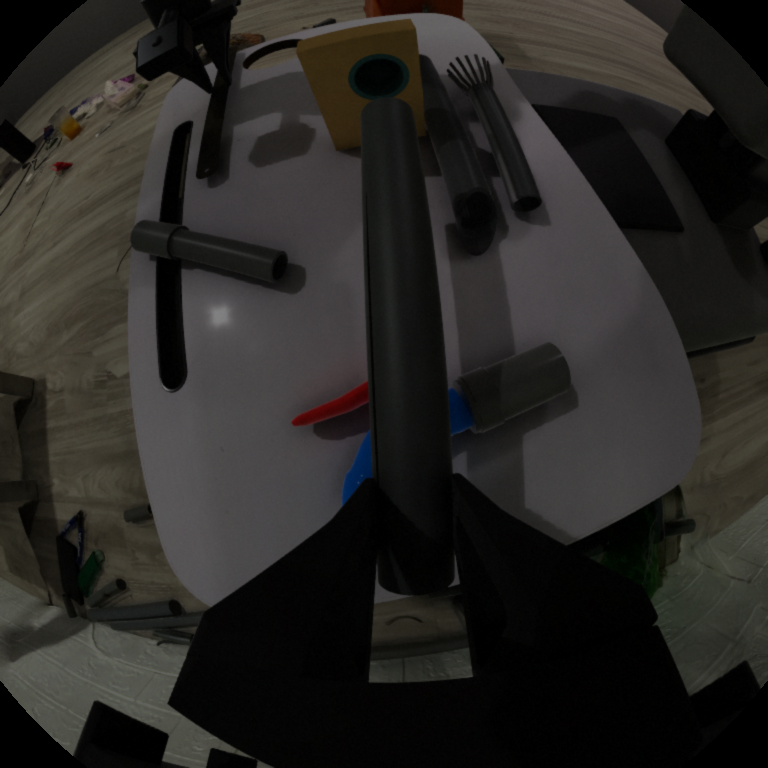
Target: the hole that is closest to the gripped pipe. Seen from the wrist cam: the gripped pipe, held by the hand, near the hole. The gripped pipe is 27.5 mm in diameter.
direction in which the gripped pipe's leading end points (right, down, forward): [-0.05, -0.99, 0.13]
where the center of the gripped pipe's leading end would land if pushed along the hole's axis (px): (376,69)
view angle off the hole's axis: 30°
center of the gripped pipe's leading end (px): (387,116)
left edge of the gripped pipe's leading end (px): (360,120)
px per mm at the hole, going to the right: 1.6
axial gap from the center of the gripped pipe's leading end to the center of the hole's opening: 5.86 cm
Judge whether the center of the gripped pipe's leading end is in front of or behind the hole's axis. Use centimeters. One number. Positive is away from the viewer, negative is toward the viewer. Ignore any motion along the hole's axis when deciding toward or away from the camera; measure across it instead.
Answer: -0.76
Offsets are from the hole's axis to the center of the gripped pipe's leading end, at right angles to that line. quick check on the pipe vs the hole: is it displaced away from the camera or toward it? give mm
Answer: toward the camera, 7.6 mm
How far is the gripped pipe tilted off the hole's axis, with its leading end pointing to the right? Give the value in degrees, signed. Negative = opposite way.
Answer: +3
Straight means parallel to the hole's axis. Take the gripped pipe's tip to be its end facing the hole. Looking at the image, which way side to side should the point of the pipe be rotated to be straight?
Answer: Left
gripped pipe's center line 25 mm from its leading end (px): (389,145)
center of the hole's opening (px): (379,77)
